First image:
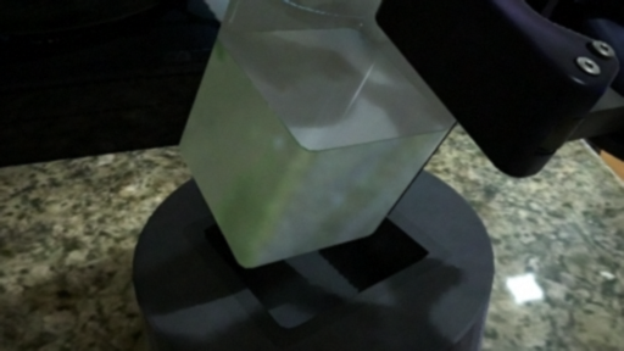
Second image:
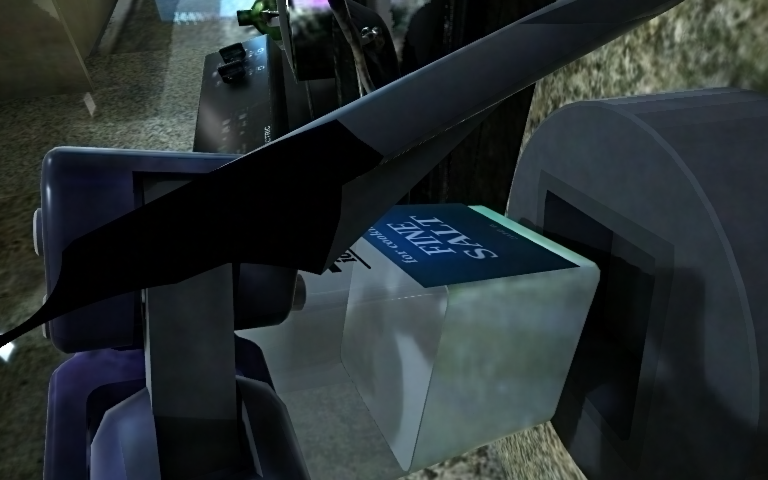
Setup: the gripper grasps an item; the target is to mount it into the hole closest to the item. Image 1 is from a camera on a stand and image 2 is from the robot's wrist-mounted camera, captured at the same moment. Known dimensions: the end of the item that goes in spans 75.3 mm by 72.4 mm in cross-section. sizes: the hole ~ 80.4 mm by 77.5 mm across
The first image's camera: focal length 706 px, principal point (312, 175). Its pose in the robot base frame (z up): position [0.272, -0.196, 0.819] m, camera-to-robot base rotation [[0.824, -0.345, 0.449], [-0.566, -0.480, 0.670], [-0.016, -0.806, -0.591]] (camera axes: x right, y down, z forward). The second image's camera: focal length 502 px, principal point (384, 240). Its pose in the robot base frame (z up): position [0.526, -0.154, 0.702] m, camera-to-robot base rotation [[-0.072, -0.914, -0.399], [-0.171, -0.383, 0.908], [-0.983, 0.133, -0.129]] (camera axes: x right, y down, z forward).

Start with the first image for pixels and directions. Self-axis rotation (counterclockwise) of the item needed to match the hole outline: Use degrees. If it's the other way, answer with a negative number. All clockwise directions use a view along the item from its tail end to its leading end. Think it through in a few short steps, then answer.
Across its leading end, its midline runs from (243, 135) to (312, 252)
Matched to the hole, that would run from (241, 136) to (315, 252)
So it's rolled about 2° clockwise
Answer: 2
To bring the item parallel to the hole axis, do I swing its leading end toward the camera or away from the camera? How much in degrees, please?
toward, 12°
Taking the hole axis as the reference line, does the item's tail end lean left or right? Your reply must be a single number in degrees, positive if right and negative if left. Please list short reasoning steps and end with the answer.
Leading end at (276, 191)
50 mm back along its center line: (315, 116)
If it were straight, that would be at (271, 97)
The difference has a component of 43.5 px right
At about 2.37 px/mm, that's 43.5 / 2.37 = 18.4 mm
Its tail end leans asin(18.4 / 50) = 22° that way, so its leading end points left
Answer: 22
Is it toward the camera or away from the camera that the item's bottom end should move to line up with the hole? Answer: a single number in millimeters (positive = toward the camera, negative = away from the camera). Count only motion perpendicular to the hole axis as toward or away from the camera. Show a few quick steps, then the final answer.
The first image: leading end at (276, 191), hole at (312, 242)
The second image: leading end at (515, 306), hole at (583, 306)
Let g be the gap along the axis, d the offset away from the first image's camera, and s the offset to the right in the first image
s ≈ -16.1 mm
In the first image it looks 24.0 mm out along the axis: 0.75 g + 0.66 d + 0.02 s = 24.0
In the second image it looks -5.0 mm across the axis (down is positive): -0.92 d - 0.39 s = -5.0
Solving: g = 21.6 mm, d = 12.3 mm
Answer: 12.3
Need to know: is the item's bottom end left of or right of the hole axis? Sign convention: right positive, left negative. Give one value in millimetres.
-16.1
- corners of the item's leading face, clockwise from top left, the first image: (174, 145), (304, 126), (375, 235), (241, 272)
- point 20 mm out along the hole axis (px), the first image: (312, 209)
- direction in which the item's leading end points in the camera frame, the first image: [-0.36, 0.64, 0.68]
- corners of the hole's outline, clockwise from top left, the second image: (545, 188), (658, 259), (627, 448), (536, 335)
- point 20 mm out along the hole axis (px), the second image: (538, 313)
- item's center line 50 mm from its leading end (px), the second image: (426, 322)
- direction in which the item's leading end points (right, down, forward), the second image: [0.85, -0.06, 0.52]
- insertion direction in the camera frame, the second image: [0.98, -0.13, 0.13]
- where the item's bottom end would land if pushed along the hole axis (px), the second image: (559, 299)
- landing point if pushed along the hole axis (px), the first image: (278, 226)
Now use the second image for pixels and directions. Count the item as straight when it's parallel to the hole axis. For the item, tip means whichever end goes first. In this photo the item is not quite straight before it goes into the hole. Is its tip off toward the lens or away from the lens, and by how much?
Away from the lens, 24°
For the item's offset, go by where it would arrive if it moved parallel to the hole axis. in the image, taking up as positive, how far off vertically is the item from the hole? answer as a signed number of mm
+4.8 mm
